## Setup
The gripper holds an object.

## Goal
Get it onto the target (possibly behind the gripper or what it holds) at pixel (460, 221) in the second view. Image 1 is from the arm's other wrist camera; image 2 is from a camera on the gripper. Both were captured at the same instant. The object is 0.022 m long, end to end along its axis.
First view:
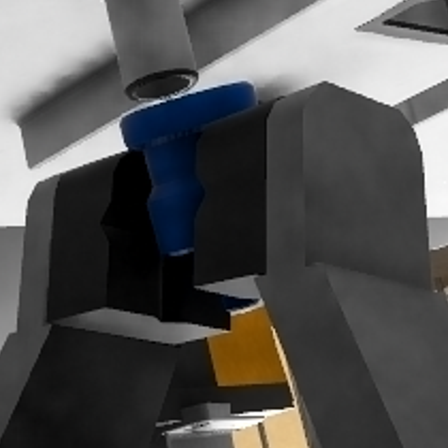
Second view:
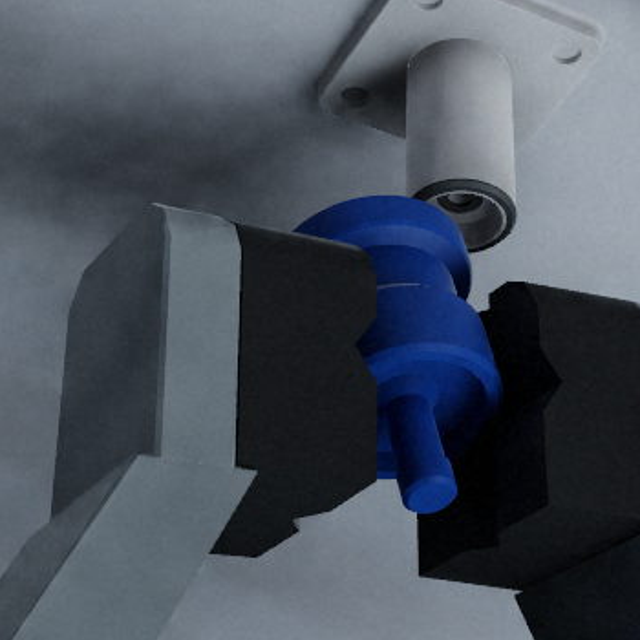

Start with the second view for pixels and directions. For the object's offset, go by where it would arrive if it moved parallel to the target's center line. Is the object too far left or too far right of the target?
left

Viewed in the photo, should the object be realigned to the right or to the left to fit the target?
Right

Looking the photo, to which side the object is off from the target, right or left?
Left

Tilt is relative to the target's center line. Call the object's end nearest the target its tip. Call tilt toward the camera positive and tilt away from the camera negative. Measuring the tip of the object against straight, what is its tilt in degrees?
-6.9°

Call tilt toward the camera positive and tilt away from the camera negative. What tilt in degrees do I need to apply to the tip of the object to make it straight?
+6.9°

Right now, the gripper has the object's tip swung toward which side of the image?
Left
